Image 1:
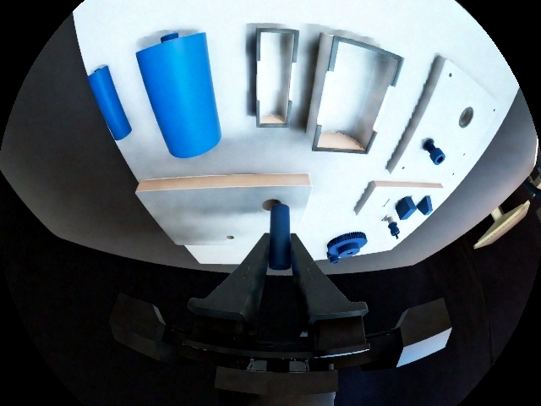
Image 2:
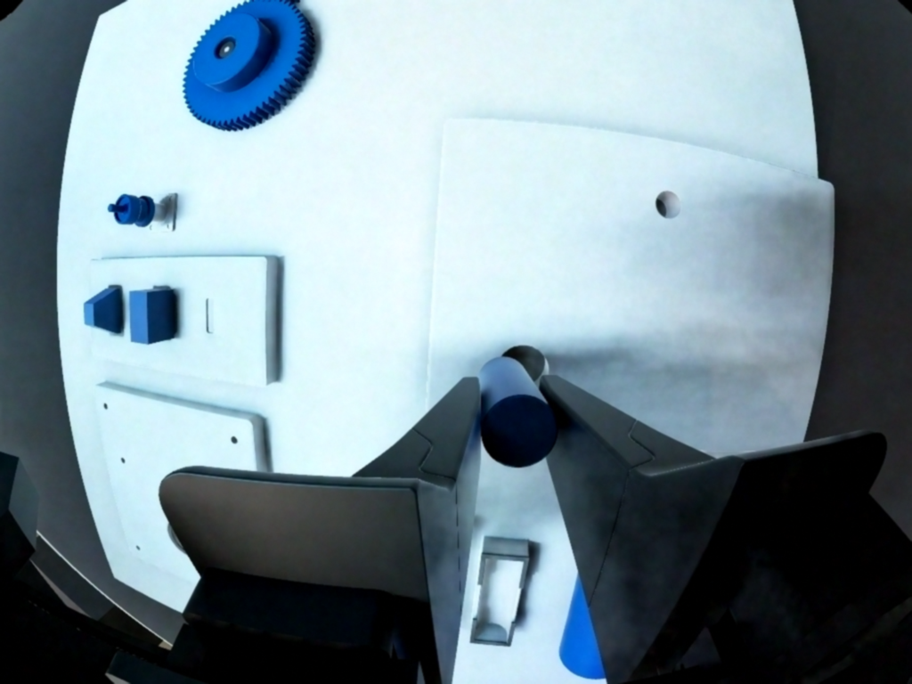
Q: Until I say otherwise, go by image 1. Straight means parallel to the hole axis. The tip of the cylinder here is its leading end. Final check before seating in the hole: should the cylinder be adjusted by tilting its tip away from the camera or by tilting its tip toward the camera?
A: It should be adjusted by tilting its tip 2° away from the camera.

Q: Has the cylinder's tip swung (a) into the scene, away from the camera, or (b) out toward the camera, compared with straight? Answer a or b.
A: b

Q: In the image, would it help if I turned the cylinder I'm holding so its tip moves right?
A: No

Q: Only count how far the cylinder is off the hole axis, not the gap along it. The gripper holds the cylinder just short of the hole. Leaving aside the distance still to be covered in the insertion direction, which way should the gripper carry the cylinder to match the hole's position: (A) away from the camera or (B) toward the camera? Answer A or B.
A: A

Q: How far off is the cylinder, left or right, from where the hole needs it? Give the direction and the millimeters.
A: 6 mm right

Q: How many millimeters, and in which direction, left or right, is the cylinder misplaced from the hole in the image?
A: 6 mm, right
